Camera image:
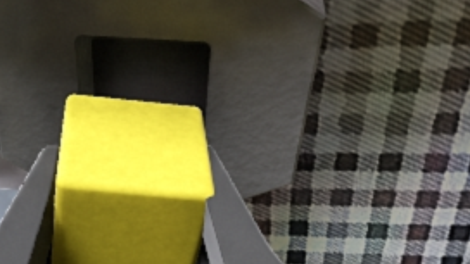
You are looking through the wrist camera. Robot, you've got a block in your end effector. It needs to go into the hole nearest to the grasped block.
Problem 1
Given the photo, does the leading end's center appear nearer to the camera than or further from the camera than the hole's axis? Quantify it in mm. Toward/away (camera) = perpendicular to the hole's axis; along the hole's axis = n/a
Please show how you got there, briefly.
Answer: Leading end at (127,150), hole at (141,97)
Gap along the axis ≈ 18.3 mm
Pushed straight in, it lands at (139,105)
Its miss has a component of 7.8 px further from the camera
Scale that way ≈ 3.6 px/mm
Offset = 7.8 / 3.6 = 2.2 mm
=> further, 2.2 mm

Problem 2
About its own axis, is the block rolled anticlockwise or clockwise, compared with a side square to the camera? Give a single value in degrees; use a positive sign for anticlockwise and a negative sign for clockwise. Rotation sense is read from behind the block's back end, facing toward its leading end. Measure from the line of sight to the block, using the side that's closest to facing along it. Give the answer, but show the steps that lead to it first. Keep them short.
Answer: Across its leading end, its midline runs from (63,143) to (190,156)
Square to the camera, that would run from (63,149) to (191,151)
So it's rolled about 6° clockwise
=> -6

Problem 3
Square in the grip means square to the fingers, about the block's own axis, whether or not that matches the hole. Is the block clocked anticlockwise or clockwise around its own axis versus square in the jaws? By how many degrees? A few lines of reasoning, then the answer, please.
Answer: Across its leading end, its midline runs from (63,143) to (190,156)
Square in the fingers, that would run from (63,150) to (191,149)
So it's rolled about 8° clockwise
=> clockwise, 8°

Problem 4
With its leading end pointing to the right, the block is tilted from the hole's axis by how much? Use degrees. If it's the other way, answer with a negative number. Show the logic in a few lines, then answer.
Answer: Leading end at (127,150)
20 mm back along its center line: (126,216)
If it were straight, that would be at (110,211)
The difference has a component of 17.1 px to the right
At about 5.27 px/mm, that's 17.1 / 5.27 = 3.2 mm
Its back end leans asin(3.2 / 20) = 9° that way, so its leading end points to the left
=> -9

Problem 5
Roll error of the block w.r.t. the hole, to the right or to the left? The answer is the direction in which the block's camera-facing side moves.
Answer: right

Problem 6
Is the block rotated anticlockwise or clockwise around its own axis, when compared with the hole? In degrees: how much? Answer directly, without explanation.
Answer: clockwise, 8°

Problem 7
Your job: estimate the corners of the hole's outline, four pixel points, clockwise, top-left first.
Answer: (73,34), (211,42), (202,155), (82,145)

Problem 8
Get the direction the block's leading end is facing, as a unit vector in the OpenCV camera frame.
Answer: [0.02, -0.66, 0.75]

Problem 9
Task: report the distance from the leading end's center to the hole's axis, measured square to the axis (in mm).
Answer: 2.2 mm
